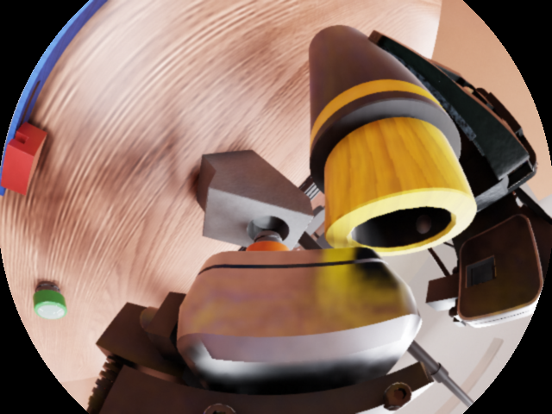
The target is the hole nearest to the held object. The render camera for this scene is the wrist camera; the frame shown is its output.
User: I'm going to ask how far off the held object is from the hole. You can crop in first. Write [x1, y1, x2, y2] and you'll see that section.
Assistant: [220, 180, 320, 280]
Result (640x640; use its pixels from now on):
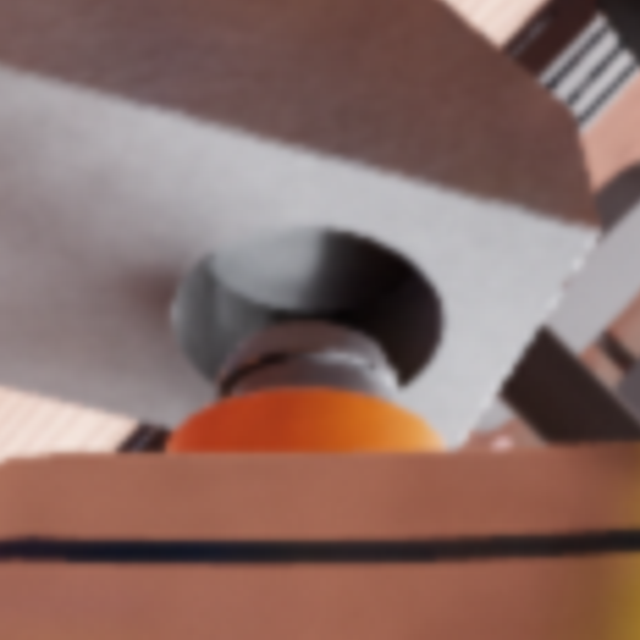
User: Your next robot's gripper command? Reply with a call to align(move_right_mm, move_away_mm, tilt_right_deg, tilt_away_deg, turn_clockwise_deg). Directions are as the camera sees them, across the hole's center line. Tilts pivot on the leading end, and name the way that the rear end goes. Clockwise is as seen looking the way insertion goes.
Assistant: align(-0.1, -0.1, -1, -8, 0)
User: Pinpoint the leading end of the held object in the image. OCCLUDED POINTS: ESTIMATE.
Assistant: (308,362)
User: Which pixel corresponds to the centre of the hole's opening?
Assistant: (308,327)
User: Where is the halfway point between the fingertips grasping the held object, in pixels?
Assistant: (303,502)
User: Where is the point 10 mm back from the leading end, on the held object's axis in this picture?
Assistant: (306,435)
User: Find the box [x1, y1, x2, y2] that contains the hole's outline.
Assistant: [172, 226, 443, 412]
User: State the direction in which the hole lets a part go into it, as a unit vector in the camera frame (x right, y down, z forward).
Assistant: [0.00, -0.64, 0.77]
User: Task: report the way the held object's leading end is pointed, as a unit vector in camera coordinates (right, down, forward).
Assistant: [-0.01, -0.74, 0.67]
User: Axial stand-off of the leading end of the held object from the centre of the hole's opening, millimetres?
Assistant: 6 mm
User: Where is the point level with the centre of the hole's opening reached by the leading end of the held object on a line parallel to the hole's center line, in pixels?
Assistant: (309,327)
